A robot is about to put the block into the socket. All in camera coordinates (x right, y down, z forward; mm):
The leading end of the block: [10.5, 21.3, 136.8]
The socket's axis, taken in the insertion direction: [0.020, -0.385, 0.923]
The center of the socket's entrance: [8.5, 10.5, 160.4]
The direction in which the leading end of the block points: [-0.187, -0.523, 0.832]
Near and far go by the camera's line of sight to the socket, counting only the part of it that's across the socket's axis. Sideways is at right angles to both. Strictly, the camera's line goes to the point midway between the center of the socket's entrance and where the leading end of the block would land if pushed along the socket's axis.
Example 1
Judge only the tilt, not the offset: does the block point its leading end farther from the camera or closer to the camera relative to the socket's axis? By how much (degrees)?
Closer, 11°
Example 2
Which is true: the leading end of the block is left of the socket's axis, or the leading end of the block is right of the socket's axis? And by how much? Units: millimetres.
Right, 2.4 mm
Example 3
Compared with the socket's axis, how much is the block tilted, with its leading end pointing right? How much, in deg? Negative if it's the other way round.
-11
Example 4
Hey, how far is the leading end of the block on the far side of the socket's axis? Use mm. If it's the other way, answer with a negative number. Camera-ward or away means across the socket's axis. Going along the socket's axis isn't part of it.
+1.2
